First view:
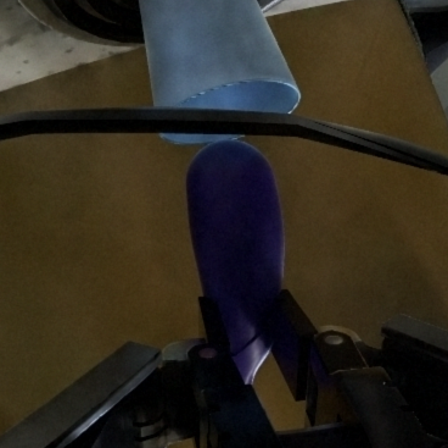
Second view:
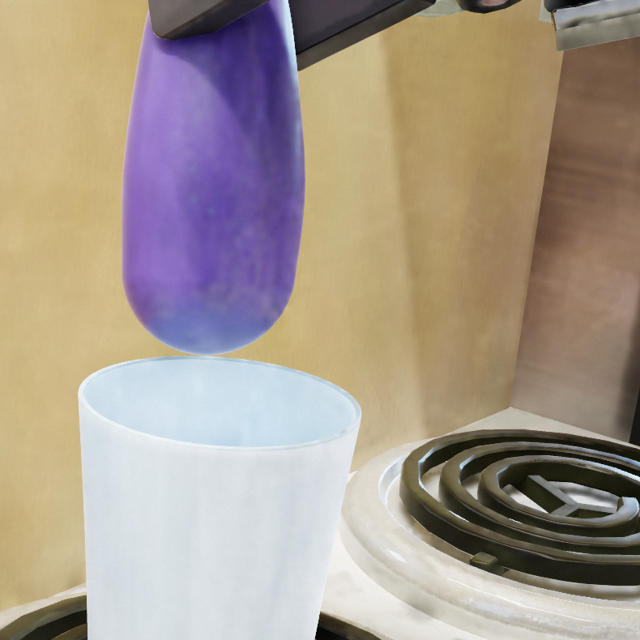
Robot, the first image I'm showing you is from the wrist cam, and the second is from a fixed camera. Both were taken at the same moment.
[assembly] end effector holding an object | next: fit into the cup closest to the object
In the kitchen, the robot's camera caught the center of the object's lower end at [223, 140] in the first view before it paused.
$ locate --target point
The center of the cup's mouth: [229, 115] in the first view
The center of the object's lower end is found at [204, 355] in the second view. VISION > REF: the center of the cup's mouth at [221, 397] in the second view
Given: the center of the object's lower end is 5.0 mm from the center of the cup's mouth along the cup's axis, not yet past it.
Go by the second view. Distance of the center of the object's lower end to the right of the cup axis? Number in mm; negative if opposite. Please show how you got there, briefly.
Leading end at [204, 355], cup at [221, 397]
Gap along the axis ≈ 5.0 mm
Pushed straight in, it lands at [202, 382]
Its miss has a component of 20.7 px left
Scale that way ≈ 5.75 px/mm
Offset = 20.7 / 5.75 = 3.6 mm
=> -3.6

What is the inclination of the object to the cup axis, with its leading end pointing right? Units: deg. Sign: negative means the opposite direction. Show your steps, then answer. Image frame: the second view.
Leading end at [204, 355]
50 mm back along its center line: [213, 64]
If it were straight, that would be at [227, 64]
The difference has a component of 15.0 px left
At about 5.99 px/mm, that's 15.0 / 5.99 = 2.5 mm
Its tail end leans asin(2.5 / 50) = 3° that way, so its leading end points right
=> +3

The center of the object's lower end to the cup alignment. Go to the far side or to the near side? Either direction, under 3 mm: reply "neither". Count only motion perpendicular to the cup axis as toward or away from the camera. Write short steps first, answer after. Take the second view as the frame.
The second view: leading end at [204, 355], cup at [221, 397]
The first view: leading end at [223, 140], cup at [229, 115]
Let g be the gap along the axis, d the offset away from the second view's camera, and s the offset to the right in the second view
s ≈ -3.6 mm
In the second view it looks 7.2 mm out along the axis: 0.95 g + 0.32 d = 7.2
In the first view it looks -4.2 mm across the axis (right is positive): -0.81 d - 0.59 s = -4.2
Solving: g = 4.9 mm, d = 7.8 mm
=> near side

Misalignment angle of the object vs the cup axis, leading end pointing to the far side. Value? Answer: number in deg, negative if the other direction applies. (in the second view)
-11
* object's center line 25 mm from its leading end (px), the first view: [233, 213]
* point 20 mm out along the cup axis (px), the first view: [245, 172]
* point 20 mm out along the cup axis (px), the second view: [231, 284]
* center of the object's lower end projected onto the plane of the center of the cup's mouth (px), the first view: [220, 126]

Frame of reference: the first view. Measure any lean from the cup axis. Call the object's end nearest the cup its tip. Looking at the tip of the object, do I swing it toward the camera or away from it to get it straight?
Away
